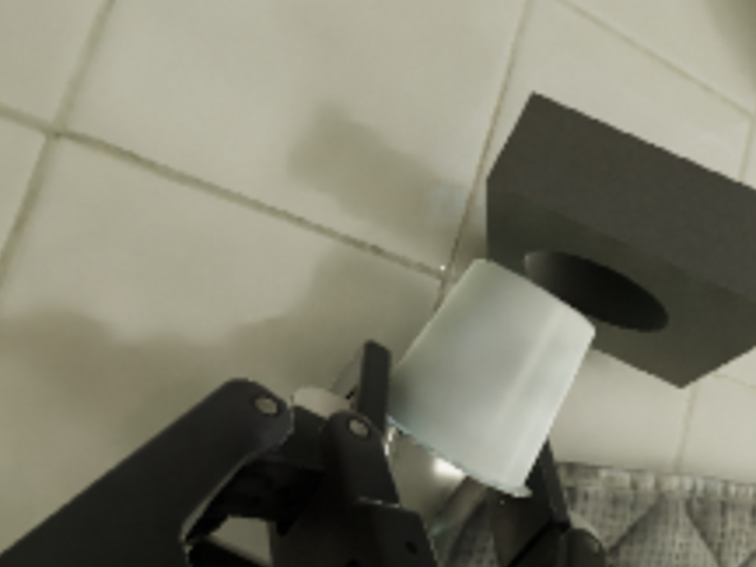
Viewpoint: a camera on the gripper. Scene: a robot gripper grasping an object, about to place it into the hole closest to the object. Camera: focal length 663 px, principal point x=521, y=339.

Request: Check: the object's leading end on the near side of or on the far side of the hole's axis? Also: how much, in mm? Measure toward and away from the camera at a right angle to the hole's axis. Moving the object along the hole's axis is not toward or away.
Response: Hard to tell from this view: probably between 7 mm to the near side and 5 mm to the far side. A closer look or another angle would help.
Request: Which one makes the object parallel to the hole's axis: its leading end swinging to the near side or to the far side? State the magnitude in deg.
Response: 11° to the far side
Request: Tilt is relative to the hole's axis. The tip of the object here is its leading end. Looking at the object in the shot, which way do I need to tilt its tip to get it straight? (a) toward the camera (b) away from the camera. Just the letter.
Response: b
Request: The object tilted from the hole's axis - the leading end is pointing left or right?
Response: Right
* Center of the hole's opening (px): x=594, y=293
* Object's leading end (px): x=536, y=294
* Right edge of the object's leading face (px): x=596, y=329
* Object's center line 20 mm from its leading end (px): x=496, y=360
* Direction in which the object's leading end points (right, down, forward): [0.51, -0.86, 0.04]
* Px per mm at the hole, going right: 3.8
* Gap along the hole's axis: 7 mm
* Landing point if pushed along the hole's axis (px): x=547, y=270
